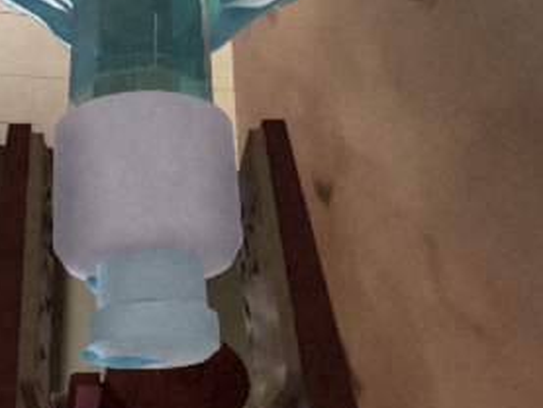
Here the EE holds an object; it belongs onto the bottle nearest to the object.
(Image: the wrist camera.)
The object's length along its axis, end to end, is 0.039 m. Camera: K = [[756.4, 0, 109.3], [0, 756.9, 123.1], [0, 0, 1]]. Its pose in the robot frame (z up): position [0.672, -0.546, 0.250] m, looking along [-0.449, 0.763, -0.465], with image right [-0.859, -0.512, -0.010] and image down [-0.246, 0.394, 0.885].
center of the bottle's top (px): (142, 103)
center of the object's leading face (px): (143, 135)
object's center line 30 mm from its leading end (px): (150, 307)
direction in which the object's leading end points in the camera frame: [-0.02, -0.89, 0.46]
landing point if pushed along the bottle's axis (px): (142, 108)
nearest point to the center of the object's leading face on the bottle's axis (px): (142, 131)
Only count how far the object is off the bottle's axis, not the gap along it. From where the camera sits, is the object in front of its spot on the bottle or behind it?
behind
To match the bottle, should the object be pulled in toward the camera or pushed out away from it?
Pulled in
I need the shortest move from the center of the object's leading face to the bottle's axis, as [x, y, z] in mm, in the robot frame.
[1.0, -1.3, 0.0]
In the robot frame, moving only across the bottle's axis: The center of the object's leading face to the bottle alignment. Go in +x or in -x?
+x
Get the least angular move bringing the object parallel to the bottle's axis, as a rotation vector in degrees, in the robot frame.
[-1, 1, 0]
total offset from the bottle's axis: 2 mm
